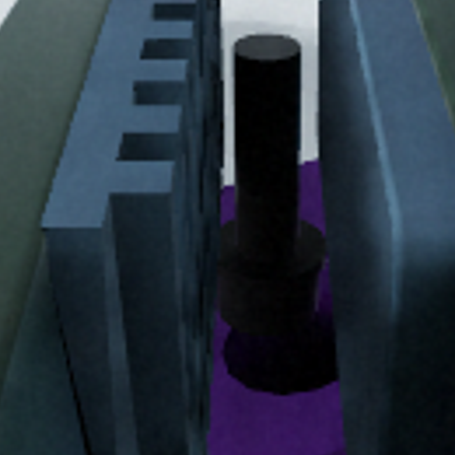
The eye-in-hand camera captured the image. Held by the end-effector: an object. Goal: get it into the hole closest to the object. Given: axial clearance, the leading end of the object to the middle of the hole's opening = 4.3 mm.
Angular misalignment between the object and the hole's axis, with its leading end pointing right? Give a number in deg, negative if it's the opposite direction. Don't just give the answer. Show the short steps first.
Leading end at [267, 305]
20 mm back along its center line: [267, 84]
If it were straight, that would be at [211, 95]
The difference has a component of 56.7 px right
At about 13.79 px/mm, that's 56.7 / 13.79 = 4.1 mm
Its tail end leans asin(4.1 / 20) = 12° that way, so its leading end points left
So: -12
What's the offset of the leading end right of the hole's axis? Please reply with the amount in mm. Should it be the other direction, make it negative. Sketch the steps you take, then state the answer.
Leading end at [267, 305], hole at [297, 340]
Gap along the axis ≈ 4.3 mm
Pushed straight in, it lands at [277, 342]
Its miss has a component of 19.9 px left
Scale that way ≈ 11.89 px/mm
Offset = 19.9 / 11.89 = 1.7 mm
So: -1.7
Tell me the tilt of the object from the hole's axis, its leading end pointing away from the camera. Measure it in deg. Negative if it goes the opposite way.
-1
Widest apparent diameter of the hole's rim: 154 px
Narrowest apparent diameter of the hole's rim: 99 px
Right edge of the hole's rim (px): [372, 320]
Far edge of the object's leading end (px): [260, 276]
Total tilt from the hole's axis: 12 degrees
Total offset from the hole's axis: 1.7 mm
